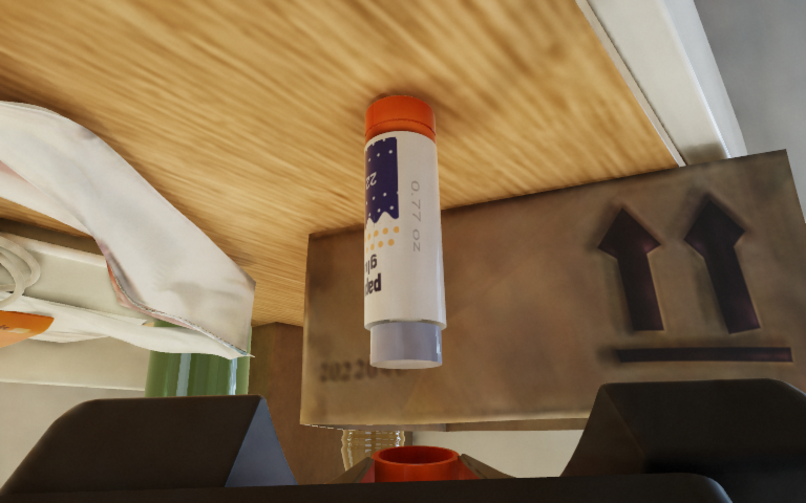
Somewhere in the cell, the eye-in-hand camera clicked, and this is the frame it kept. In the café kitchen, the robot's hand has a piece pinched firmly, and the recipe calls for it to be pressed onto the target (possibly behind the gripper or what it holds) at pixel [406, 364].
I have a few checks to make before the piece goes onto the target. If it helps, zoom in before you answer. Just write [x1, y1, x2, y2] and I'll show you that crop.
[350, 333, 520, 503]
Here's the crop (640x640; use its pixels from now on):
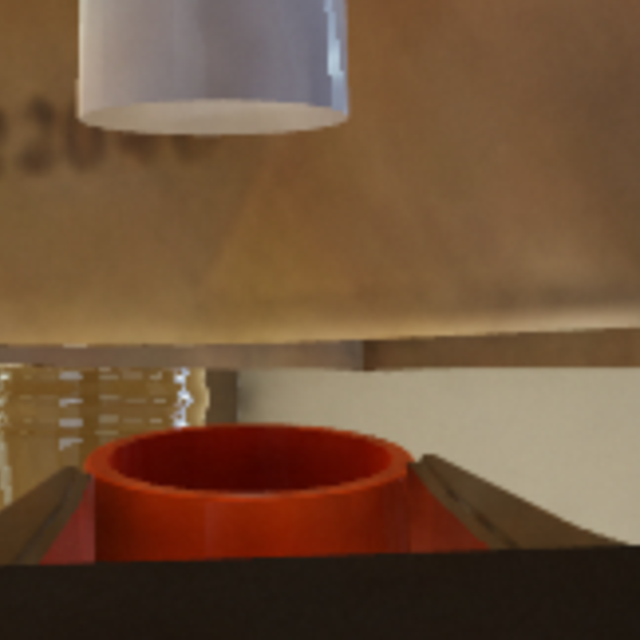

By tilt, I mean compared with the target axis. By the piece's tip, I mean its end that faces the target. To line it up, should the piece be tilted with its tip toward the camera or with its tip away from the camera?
Tilt it 10.2° with its tip away from the camera.

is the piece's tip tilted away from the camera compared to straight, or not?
no

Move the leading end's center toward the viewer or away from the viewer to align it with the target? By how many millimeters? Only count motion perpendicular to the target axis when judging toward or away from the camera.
Hard to tell from this view: somewhere between 16 mm toward and 5 mm toward. I'd look again from closer, or from another side.

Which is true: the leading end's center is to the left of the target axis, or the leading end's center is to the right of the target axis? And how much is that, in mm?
3 mm right

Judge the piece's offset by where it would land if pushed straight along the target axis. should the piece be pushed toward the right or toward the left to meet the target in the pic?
toward the left

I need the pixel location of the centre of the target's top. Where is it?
[213, 119]

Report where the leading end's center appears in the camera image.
[249, 457]

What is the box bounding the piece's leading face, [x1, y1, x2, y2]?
[84, 422, 414, 498]

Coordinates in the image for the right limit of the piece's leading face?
[415, 456]

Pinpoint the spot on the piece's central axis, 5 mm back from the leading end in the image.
[250, 522]

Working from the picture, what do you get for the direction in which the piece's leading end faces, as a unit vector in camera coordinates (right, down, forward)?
[-0.01, -0.99, 0.17]

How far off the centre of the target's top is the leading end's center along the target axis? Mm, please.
26 mm

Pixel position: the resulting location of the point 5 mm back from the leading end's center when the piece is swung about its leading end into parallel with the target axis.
[250, 524]

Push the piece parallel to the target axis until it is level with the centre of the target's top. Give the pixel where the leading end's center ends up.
[245, 134]
